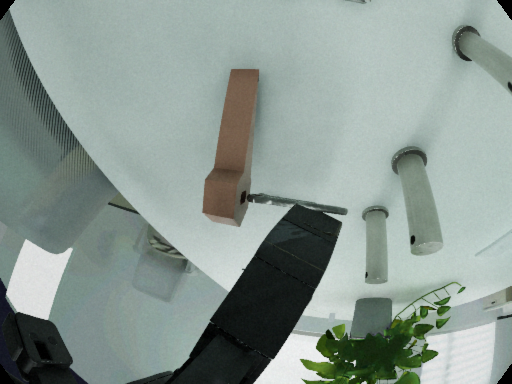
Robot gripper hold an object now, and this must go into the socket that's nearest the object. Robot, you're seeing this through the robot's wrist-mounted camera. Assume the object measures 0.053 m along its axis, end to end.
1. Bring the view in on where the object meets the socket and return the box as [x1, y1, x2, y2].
[220, 140, 320, 240]
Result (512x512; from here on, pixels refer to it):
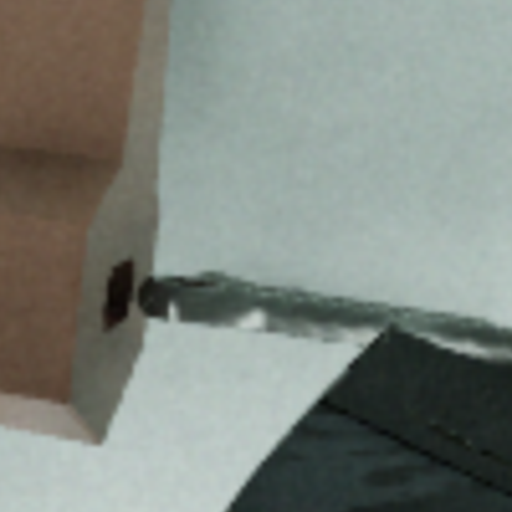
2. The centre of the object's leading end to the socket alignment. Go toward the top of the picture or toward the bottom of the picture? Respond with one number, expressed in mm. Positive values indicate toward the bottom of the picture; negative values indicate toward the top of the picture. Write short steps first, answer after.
Leading end at [138, 292], socket at [119, 293]
Gap along the axis ≈ 1.1 mm
Pushed straight in, it lands at [127, 291]
Its miss has a component of 3.7 px toward the top of the picture
Scale that way ≈ 9.77 px/mm
Offset = 3.7 / 9.77 = 0.4 mm
Answer: 0.4
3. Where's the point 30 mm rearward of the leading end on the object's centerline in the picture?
[427, 336]
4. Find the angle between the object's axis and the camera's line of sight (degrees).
77°
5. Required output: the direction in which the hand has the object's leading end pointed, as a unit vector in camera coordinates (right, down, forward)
[-0.97, -0.14, 0.18]
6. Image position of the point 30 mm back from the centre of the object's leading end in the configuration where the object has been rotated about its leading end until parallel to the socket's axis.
[427, 338]
